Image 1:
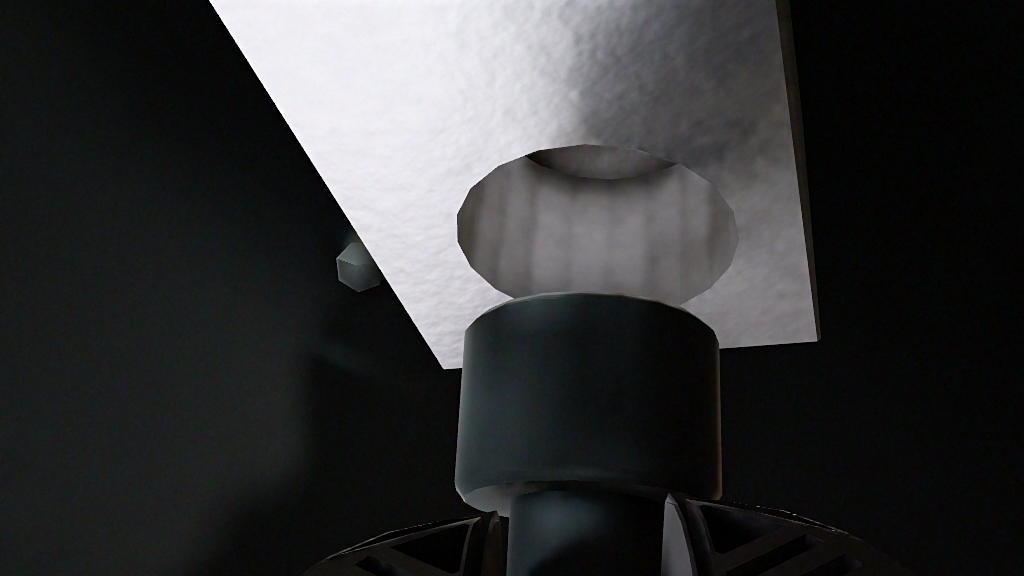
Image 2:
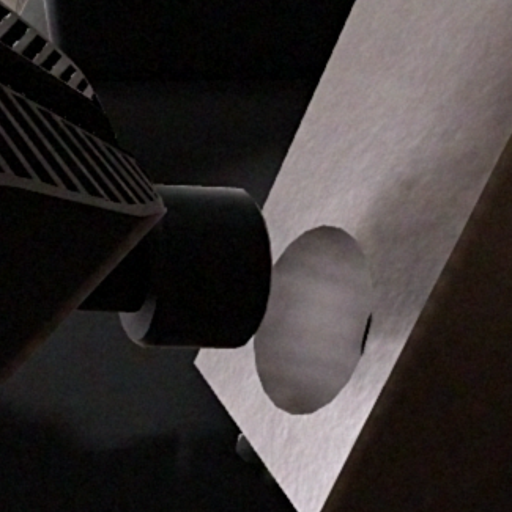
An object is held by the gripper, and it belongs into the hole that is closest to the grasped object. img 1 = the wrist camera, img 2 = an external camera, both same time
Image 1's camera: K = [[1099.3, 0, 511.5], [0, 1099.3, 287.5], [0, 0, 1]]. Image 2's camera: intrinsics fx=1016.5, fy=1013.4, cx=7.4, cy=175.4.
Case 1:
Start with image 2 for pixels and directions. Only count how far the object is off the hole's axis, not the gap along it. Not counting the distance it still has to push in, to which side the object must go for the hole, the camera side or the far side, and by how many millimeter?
To the far side, 2.8 mm.

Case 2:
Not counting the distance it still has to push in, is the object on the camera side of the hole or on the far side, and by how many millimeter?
On the camera side, 2.8 mm.

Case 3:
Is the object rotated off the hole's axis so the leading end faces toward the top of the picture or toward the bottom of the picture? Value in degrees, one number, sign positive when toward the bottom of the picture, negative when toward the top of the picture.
-13

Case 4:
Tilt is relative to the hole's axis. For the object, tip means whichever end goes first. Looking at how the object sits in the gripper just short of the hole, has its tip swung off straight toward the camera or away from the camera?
Its tip has swung 6° toward the camera.

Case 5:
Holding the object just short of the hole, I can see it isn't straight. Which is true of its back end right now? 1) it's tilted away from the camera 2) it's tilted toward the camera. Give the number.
1

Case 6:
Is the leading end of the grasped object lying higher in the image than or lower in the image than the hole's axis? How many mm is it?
4.2 mm higher

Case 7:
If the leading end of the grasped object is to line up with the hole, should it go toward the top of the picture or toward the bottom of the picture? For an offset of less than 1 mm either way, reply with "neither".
Down

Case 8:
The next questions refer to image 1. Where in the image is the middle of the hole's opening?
(595, 240)

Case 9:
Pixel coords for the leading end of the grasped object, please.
(590, 331)

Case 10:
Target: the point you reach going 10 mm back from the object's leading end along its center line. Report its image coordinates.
(587, 453)

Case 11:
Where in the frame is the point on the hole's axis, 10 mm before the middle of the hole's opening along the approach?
(590, 332)

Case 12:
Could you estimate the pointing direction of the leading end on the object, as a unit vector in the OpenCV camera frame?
[0.05, -0.93, 0.36]

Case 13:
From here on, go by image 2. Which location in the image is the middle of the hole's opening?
(308, 318)

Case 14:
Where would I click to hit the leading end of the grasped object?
(241, 267)

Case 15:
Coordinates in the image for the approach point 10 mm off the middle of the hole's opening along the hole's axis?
(243, 301)

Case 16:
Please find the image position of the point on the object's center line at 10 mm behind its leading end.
(165, 265)

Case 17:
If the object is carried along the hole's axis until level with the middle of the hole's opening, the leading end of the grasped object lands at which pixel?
(328, 291)

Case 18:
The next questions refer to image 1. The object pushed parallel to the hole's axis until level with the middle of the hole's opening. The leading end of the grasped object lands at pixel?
(598, 205)

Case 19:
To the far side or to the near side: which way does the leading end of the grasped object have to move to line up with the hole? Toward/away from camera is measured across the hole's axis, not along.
Far side
